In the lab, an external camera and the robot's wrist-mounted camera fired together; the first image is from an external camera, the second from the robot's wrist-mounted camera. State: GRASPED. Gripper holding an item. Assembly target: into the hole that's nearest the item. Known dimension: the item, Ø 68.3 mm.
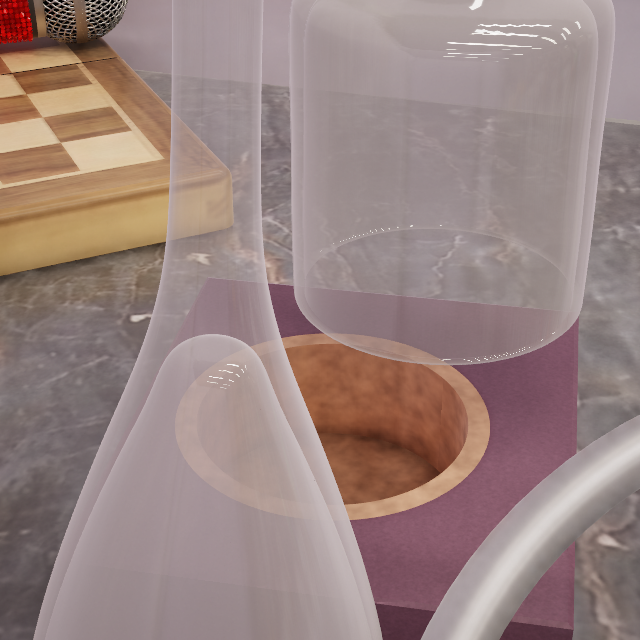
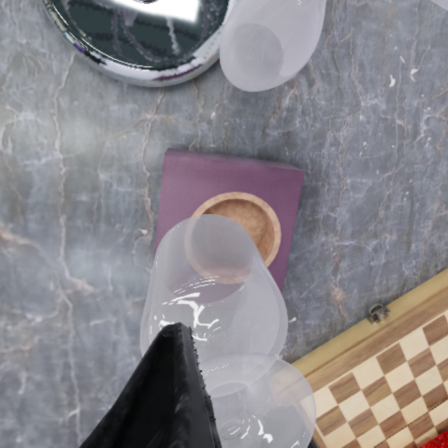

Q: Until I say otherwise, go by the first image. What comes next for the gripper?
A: Move the item 24.7 mm to the left and 2.5 mm away from the viewer. Then push it straight in.

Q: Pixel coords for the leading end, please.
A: (437, 289)

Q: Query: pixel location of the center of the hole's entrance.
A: (332, 416)

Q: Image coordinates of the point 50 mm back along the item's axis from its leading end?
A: (447, 87)

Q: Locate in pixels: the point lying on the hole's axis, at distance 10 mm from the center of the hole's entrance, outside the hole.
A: (332, 384)

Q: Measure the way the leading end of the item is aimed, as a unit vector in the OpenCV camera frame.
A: [0.00, 0.86, 0.51]

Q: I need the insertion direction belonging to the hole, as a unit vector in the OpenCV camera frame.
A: [0.00, 0.85, 0.52]

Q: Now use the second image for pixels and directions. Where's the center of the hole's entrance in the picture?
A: (234, 239)

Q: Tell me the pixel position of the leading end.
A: (207, 261)

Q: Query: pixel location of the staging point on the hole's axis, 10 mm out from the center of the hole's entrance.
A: (236, 244)

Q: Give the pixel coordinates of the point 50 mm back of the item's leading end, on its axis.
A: (213, 308)

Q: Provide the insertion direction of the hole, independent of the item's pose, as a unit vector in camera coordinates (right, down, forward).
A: [-0.20, -0.20, 0.96]

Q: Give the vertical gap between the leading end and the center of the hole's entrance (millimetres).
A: 40.1 mm

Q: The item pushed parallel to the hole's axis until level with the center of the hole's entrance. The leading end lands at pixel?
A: (203, 238)

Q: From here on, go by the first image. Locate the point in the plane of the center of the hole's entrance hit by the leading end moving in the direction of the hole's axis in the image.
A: (429, 426)

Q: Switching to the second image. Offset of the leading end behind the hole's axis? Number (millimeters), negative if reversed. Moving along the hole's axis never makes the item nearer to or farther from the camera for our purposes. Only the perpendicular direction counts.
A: -8.5

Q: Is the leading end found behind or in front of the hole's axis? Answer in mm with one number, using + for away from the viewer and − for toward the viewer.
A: -8.5

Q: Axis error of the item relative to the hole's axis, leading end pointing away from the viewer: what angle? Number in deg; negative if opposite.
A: -1

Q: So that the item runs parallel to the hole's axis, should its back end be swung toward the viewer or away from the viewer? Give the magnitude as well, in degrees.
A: toward, 1 degree
